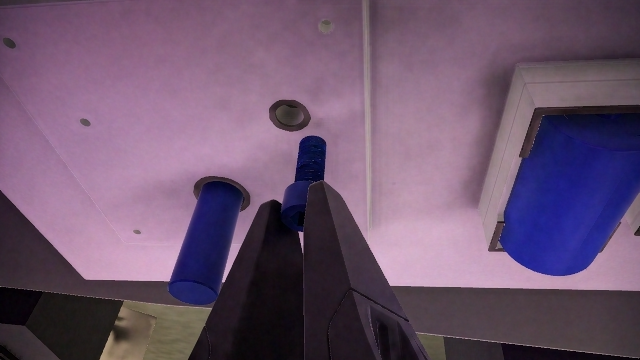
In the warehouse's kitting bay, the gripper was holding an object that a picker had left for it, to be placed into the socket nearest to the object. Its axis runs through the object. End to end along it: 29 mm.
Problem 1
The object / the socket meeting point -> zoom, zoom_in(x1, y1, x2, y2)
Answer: zoom_in(220, 70, 380, 230)
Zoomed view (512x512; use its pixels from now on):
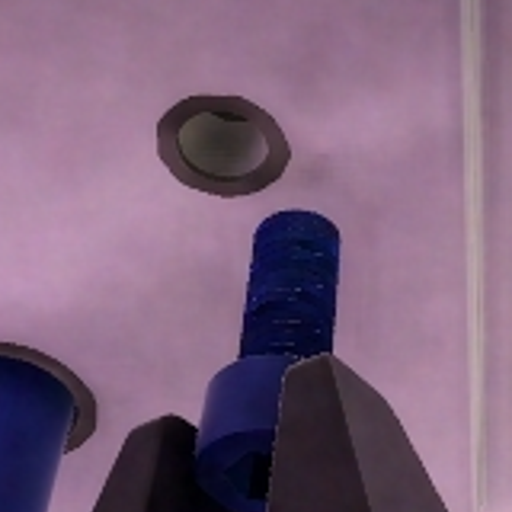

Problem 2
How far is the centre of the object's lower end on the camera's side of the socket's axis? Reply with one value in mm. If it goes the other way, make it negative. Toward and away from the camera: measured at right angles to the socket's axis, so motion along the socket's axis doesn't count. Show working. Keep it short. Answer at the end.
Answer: Leading end at (297, 237), socket at (222, 147)
Gap along the axis ≈ 7.7 mm
Pushed straight in, it lands at (304, 184)
Its miss has a component of 22.8 px away from the camera
Scale that way ≈ 7.88 px/mm
Offset = 22.8 / 7.88 = 2.9 mm
Answer: -2.9

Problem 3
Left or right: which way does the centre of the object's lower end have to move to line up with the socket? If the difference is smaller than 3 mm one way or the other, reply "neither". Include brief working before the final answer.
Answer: Leading end at (297, 237), socket at (222, 147)
Gap along the axis ≈ 7.7 mm
Pushed straight in, it lands at (304, 184)
Its miss has a component of 87.2 px right
Scale that way ≈ 10.23 px/mm
Offset = 87.2 / 10.23 = 8.5 mm
Answer: left

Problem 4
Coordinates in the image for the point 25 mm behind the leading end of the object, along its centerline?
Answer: (272, 446)

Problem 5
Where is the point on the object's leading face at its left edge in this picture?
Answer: (254, 230)

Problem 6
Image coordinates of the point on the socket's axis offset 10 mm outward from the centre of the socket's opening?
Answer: (208, 216)

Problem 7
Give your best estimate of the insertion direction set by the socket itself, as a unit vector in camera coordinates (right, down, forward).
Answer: [0.08, -0.73, 0.68]

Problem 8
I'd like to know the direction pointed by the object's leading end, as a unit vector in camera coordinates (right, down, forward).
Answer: [0.07, -0.75, 0.66]

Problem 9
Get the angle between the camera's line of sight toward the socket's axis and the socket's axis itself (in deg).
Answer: 40 deg

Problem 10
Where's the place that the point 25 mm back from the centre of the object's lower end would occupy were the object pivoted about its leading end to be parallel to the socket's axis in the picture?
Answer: (271, 440)
